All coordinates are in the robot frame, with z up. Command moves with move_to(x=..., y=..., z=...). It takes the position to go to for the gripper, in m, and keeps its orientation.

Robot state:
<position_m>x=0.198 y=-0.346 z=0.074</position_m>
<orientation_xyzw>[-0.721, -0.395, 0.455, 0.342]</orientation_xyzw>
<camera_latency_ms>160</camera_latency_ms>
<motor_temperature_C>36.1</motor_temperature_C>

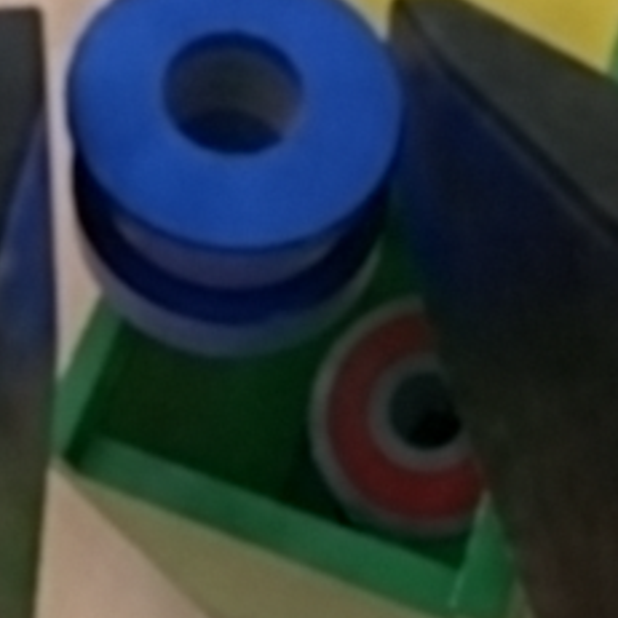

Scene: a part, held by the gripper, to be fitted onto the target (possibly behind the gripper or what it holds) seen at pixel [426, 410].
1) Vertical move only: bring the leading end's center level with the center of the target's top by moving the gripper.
move_to(x=0.198, y=-0.346, z=0.042)
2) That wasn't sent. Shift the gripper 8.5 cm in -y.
move_to(x=0.198, y=-0.431, z=0.074)
